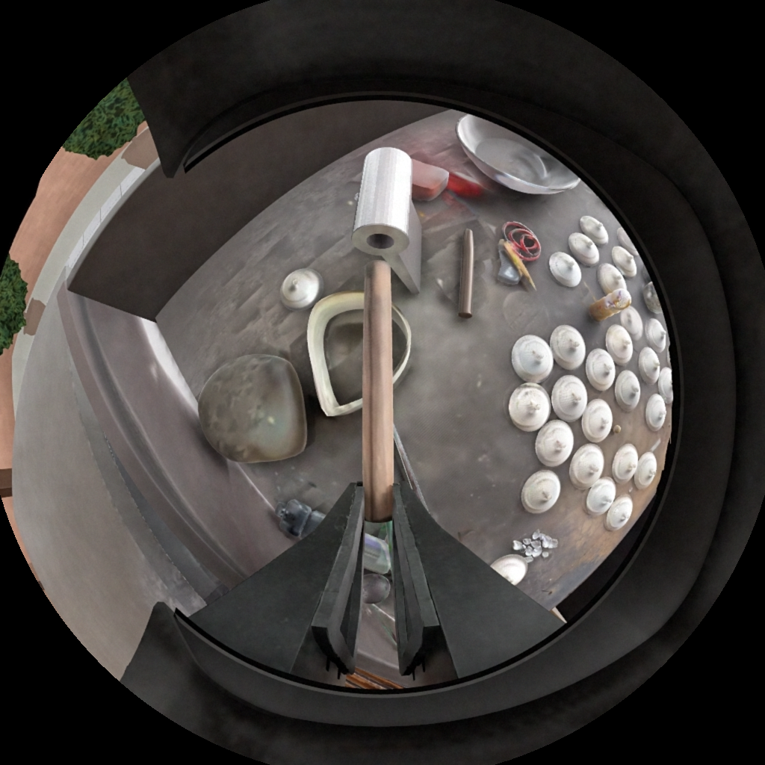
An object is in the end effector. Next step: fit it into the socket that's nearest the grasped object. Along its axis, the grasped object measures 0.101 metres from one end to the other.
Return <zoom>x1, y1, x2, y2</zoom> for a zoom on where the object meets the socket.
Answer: <zoom>290, 210, 460, 380</zoom>
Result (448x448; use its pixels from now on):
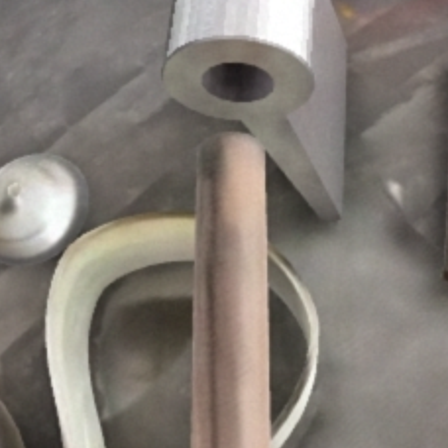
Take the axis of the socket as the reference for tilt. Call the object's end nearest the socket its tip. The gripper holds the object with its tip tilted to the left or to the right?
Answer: The tip is tilted to the left.
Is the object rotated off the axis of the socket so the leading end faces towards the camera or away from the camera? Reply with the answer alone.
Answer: Away
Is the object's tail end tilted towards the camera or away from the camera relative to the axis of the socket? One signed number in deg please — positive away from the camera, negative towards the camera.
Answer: -7.8
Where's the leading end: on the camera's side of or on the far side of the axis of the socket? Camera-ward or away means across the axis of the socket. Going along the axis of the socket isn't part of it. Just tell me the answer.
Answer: Far side
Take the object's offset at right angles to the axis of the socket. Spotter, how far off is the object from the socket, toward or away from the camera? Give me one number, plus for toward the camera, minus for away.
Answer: -5.7 mm
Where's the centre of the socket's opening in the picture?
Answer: (237, 83)
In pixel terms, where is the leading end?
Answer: (230, 151)
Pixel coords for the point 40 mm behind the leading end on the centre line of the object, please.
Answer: (230, 381)
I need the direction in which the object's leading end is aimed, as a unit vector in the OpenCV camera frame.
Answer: [-0.01, -0.98, 0.21]
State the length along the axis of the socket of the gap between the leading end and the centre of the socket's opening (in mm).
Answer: 10.0 mm
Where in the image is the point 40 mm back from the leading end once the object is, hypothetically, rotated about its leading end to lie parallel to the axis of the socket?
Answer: (209, 388)
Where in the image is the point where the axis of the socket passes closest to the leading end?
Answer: (232, 134)
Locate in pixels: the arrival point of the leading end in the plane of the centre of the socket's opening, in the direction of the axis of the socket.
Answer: (235, 101)
